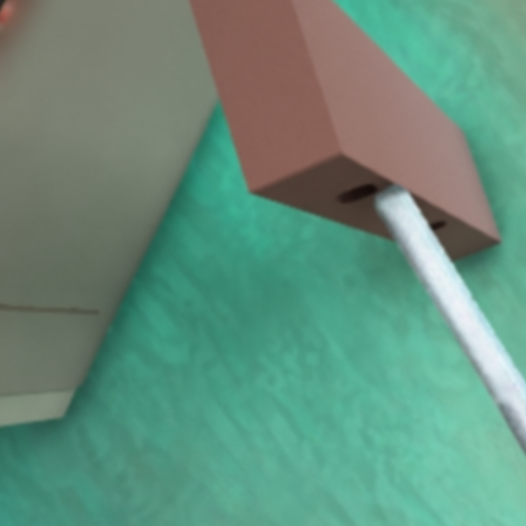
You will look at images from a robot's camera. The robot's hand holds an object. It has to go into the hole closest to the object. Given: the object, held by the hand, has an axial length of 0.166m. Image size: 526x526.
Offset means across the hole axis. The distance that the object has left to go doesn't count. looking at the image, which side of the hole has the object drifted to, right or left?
right
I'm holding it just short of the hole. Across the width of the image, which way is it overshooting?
To the right.
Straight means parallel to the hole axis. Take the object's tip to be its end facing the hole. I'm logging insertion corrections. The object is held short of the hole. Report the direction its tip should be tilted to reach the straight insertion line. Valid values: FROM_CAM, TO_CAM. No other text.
TO_CAM
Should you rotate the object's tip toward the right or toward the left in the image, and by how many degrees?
Toward the right, 12°
